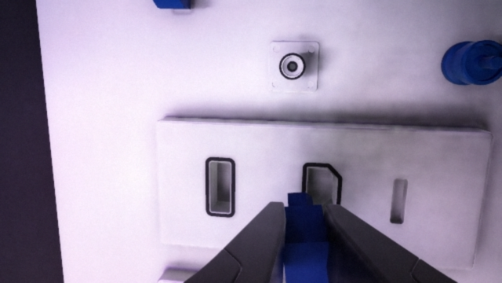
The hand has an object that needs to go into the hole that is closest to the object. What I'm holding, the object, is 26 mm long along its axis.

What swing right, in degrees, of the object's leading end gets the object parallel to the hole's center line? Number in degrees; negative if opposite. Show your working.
Leading end at (300,212)
20 mm back along its center line: (305,255)
If it were straight, that would be at (300,240)
The difference has a component of 3.2 px right
At about 3.52 px/mm, that's 3.2 / 3.52 = 0.9 mm
Its tail end leans asin(0.9 / 20) = 3° that way, so its leading end points left
Answer: 3

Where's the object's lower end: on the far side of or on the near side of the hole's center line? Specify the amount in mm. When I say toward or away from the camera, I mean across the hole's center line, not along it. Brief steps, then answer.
Leading end at (300,212), hole at (321,193)
Gap along the axis ≈ 9.5 mm
Pushed straight in, it lands at (300,202)
Its miss has a component of 7.9 px to the far side
Scale that way ≈ 2.62 px/mm
Offset = 7.9 / 2.62 = 3.0 mm
Answer: far side, 3.0 mm

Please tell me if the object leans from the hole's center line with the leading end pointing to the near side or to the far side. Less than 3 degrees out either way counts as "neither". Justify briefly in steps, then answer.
If it were straight, the object would be seen about 23° from end-on
It's seen about 38° from end-on
Its tail end leans 38 - 23 = 15° to the far side, so its leading end points to the near side
Answer: near side
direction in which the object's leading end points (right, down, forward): [0.06, -0.44, 0.89]
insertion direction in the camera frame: [0.14, -0.20, 0.97]
